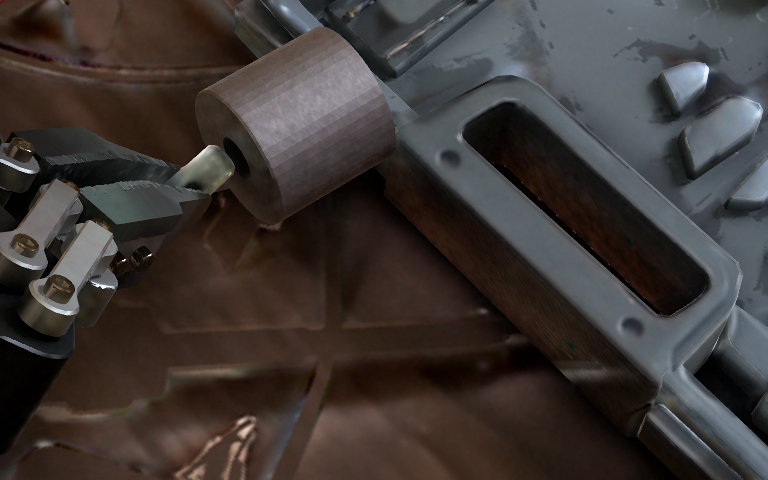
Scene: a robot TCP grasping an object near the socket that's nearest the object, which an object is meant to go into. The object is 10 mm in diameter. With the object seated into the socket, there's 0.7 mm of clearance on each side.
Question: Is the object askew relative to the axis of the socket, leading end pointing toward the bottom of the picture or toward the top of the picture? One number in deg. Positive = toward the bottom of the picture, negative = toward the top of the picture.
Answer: -11
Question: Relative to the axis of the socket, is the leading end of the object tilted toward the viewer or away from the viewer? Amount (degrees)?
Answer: away, 1°
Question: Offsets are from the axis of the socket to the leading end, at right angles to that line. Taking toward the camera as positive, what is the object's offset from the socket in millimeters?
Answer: -2.3 mm
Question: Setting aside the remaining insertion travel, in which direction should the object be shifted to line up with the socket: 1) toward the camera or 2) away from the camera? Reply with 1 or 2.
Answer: 1
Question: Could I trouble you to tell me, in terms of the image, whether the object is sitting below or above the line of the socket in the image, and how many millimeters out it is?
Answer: Above, 1.8 mm
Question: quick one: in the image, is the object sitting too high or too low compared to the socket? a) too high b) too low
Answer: a
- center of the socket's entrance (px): (236, 158)
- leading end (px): (223, 157)
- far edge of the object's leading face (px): (218, 160)
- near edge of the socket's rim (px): (243, 155)
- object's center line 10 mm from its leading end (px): (193, 184)
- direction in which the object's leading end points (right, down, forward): [0.68, -0.65, 0.34]
